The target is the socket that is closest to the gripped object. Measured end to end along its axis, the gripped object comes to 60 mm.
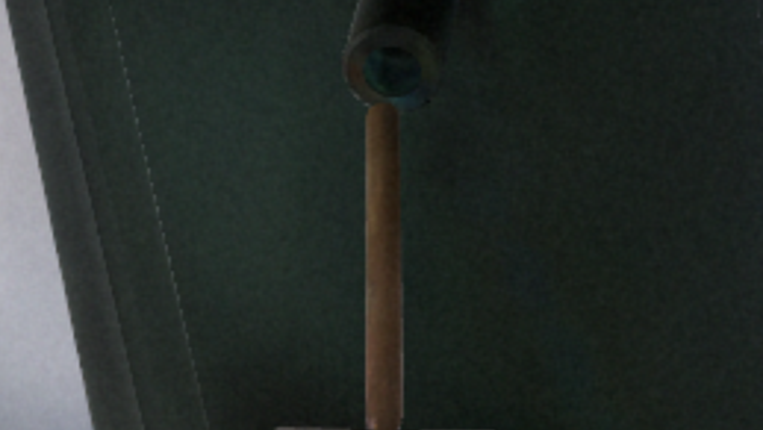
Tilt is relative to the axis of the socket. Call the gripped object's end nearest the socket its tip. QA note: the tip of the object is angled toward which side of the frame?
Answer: Left
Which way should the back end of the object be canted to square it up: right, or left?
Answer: It should be canted left.
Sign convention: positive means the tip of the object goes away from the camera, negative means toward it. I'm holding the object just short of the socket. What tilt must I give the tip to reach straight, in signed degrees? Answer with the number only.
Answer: 14
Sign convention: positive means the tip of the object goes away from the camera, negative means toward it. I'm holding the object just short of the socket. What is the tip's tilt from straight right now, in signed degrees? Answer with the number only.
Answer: -14
